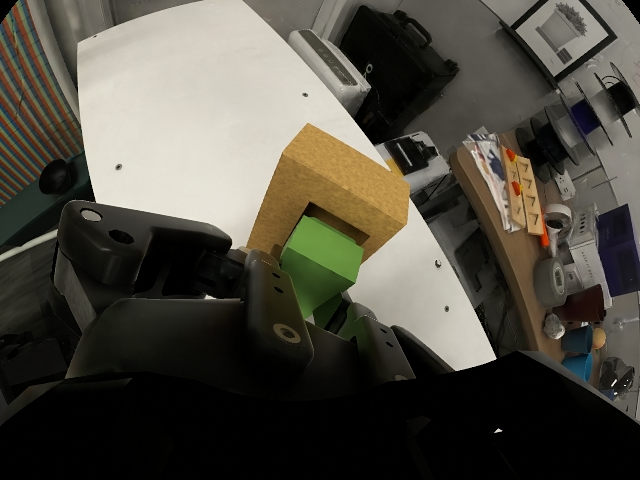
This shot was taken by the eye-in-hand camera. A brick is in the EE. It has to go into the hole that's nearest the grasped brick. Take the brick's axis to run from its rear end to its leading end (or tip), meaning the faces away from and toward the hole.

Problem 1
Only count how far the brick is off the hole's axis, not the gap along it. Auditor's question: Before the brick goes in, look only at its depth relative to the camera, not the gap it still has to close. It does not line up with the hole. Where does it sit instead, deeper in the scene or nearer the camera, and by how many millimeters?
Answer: Deeper in the scene, 1.8 mm

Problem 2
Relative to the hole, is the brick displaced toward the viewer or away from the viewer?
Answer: Away from the viewer

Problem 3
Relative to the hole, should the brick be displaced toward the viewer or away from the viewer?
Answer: Toward the viewer
